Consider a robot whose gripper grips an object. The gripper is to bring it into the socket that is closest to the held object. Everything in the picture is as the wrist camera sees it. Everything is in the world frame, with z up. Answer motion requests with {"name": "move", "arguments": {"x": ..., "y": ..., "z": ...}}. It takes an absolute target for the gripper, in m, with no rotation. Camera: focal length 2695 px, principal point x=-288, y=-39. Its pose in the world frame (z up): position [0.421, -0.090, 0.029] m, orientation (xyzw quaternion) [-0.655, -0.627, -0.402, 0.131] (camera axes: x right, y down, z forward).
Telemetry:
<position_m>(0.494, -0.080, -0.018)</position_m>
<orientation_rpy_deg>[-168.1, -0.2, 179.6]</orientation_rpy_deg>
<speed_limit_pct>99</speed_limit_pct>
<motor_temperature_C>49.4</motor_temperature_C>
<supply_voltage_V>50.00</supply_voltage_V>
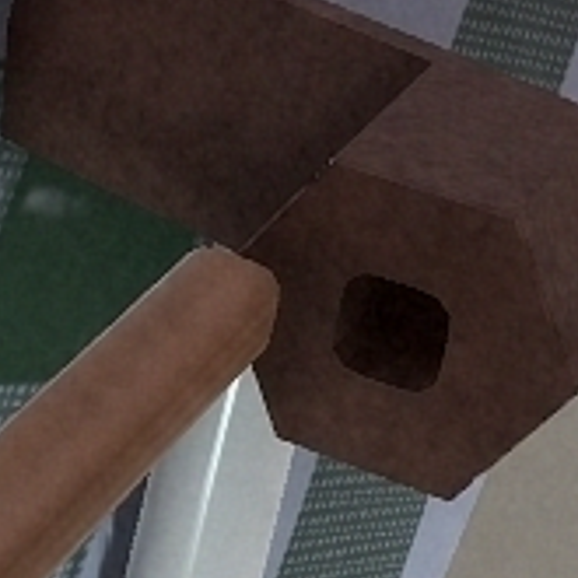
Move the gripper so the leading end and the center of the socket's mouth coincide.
{"name": "move", "arguments": {"x": 0.496, "y": -0.073, "z": -0.011}}

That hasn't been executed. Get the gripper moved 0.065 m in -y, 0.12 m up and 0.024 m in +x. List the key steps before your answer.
Now at (0.494, -0.080, -0.018)
Move by (0.024, -0.065, 0.120)
x: 0.494 + 0.024 = 0.518
y: -0.080 - 0.065 = -0.145
z: -0.018 + 0.120 = 0.102
Final answer: {"name": "move", "arguments": {"x": 0.518, "y": -0.145, "z": 0.102}}
